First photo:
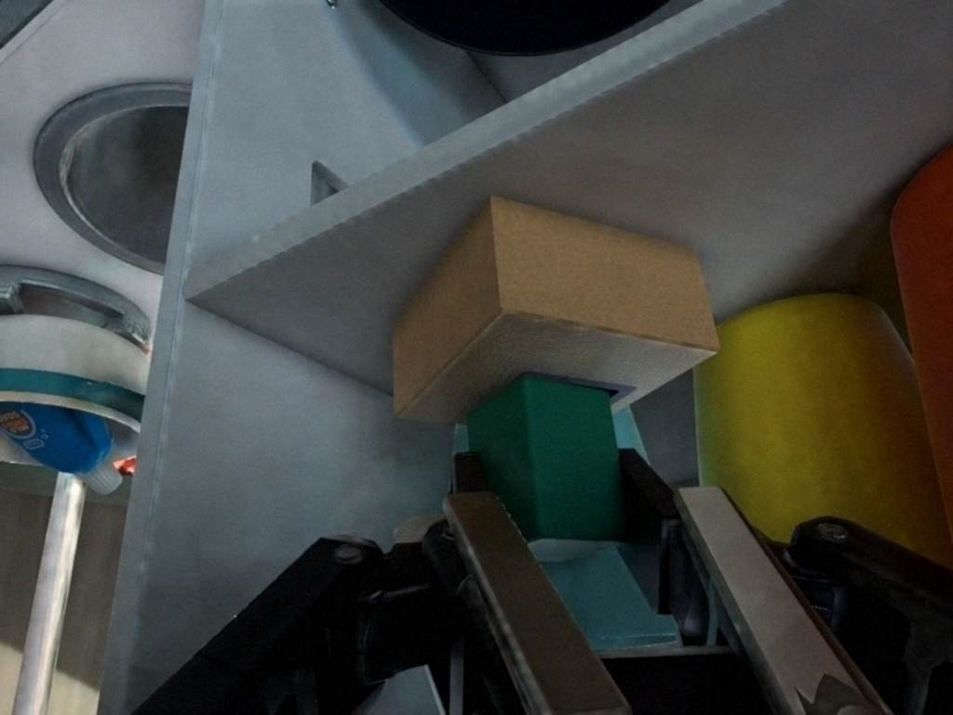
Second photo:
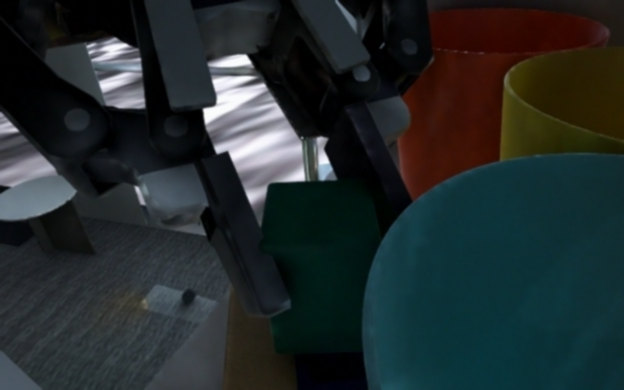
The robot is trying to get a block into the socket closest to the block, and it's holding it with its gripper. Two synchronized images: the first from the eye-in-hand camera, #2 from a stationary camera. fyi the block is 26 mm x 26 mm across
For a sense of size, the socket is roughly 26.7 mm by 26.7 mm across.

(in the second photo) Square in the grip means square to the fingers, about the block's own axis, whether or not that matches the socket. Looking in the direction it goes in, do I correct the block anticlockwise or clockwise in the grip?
anticlockwise
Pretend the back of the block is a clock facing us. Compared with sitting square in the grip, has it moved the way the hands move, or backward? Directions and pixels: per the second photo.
It has moved the way the hands move, 27°.
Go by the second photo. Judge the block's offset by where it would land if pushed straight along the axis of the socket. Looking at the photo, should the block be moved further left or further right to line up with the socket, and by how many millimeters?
Further right, 8.2 mm
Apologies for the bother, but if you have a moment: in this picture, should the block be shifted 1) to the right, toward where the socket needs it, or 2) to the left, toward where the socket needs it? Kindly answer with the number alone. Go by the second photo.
1
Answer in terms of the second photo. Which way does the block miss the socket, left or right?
left
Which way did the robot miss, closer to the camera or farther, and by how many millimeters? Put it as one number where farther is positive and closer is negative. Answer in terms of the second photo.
+4.6 mm
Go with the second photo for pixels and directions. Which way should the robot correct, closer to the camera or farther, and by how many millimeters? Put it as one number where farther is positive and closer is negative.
-4.6 mm
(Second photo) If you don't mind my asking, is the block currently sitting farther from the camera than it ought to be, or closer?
farther
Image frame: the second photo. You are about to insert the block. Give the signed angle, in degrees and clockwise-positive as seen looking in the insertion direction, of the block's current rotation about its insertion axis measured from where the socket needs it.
+6°
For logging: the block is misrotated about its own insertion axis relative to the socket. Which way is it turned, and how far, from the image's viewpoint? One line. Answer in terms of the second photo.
clockwise 6 degrees
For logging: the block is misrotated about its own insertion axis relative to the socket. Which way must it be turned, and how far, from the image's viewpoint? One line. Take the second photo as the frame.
counterclockwise 6 degrees
